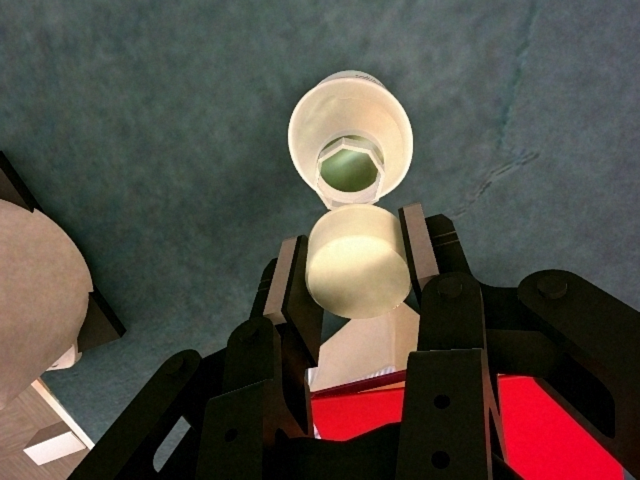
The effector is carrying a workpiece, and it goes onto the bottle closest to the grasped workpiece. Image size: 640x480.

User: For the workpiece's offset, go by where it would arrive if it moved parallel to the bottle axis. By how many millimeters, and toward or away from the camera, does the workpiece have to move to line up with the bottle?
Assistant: 14.3 mm toward the camera.

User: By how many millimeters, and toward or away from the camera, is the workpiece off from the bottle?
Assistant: 14.3 mm away from the camera.

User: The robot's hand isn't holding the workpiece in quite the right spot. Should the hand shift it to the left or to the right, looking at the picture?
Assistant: It should shift it to the left.

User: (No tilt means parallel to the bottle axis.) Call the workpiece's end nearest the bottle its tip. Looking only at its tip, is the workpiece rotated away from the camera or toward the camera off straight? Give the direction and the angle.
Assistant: Toward the camera, 10°

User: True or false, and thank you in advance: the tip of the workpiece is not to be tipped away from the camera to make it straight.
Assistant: False

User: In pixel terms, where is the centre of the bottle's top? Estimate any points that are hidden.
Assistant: [348, 180]

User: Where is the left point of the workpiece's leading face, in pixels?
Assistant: [308, 247]

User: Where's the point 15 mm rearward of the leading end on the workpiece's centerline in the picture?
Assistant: [358, 277]

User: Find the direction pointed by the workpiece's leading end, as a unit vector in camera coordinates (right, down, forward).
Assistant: [0.06, -0.55, 0.83]

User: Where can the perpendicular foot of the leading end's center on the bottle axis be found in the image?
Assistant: [347, 204]

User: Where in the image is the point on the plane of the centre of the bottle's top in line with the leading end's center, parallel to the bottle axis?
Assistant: [357, 218]
